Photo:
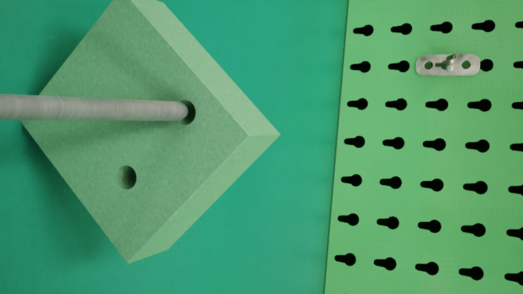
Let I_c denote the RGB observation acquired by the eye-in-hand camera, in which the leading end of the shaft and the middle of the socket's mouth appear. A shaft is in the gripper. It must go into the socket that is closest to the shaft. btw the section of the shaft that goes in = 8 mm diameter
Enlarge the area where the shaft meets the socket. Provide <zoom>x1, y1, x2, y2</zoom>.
<zoom>120, 60, 220, 160</zoom>
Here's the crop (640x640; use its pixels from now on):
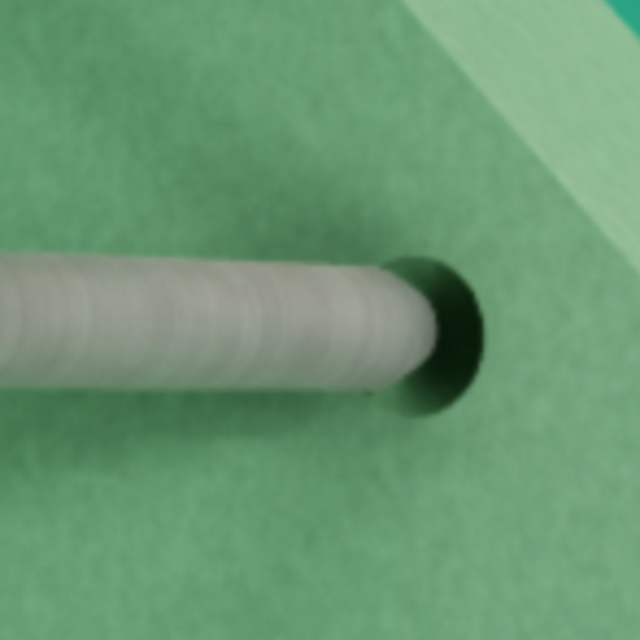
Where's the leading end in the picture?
(404, 329)
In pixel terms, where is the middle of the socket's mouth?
(413, 336)
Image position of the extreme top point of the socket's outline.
(415, 255)
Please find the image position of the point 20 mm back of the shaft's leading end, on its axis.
(199, 324)
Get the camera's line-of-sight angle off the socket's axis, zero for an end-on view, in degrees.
30.1
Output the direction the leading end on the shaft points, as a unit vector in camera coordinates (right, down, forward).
[0.52, -0.03, 0.85]
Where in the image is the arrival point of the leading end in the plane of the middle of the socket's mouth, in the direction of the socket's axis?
(422, 329)
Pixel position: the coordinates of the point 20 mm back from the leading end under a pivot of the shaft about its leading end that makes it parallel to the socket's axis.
(239, 323)
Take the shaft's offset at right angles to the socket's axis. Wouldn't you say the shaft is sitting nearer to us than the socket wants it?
Yes
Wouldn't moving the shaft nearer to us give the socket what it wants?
No
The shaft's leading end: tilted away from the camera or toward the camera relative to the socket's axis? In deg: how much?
8.5 deg toward
